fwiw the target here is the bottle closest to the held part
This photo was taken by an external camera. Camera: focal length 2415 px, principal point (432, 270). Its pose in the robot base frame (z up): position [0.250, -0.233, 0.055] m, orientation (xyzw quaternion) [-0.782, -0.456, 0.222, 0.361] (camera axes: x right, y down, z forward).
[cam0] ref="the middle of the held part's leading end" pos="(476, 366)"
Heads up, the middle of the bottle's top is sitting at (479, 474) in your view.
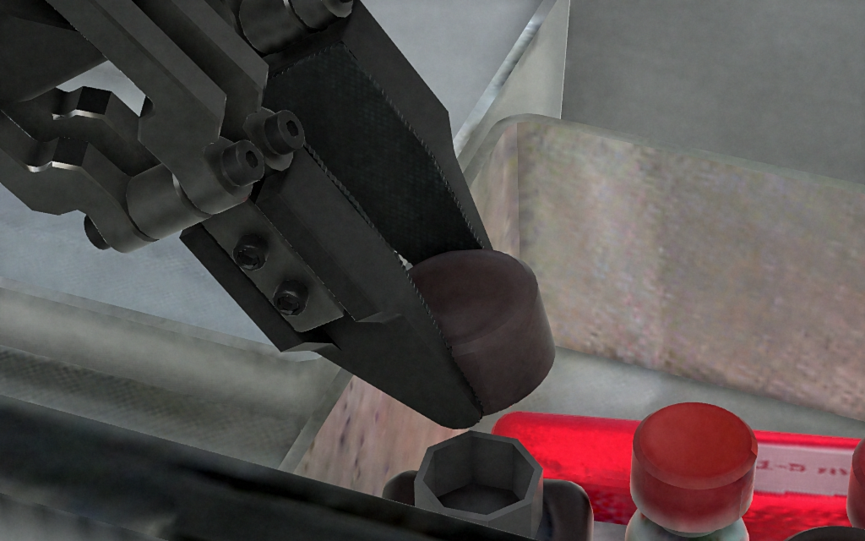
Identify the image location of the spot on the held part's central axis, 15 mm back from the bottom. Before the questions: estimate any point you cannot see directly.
(454, 298)
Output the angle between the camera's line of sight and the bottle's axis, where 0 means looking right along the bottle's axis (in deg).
45°
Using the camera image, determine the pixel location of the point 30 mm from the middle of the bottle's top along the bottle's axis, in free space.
(478, 345)
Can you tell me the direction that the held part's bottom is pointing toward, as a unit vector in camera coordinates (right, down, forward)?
[0.25, 0.76, 0.60]
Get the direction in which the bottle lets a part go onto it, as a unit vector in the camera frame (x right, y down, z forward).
[0.02, 0.77, 0.64]
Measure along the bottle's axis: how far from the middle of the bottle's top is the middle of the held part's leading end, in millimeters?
25.2 mm
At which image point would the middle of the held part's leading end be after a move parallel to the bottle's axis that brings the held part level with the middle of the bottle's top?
(477, 473)
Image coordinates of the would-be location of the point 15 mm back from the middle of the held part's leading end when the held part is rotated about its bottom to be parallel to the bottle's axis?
(475, 298)
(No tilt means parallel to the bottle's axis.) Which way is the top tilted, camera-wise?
Away from the camera.
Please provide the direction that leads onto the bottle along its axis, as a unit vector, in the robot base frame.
[0.00, 0.00, -1.00]
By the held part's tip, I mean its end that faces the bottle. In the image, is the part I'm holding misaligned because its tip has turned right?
Yes
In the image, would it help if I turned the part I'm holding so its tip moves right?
No
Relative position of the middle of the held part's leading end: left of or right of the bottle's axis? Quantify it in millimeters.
Left, 0.3 mm
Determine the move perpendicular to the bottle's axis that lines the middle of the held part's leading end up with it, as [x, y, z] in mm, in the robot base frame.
[0.4, 0.1, 0.0]
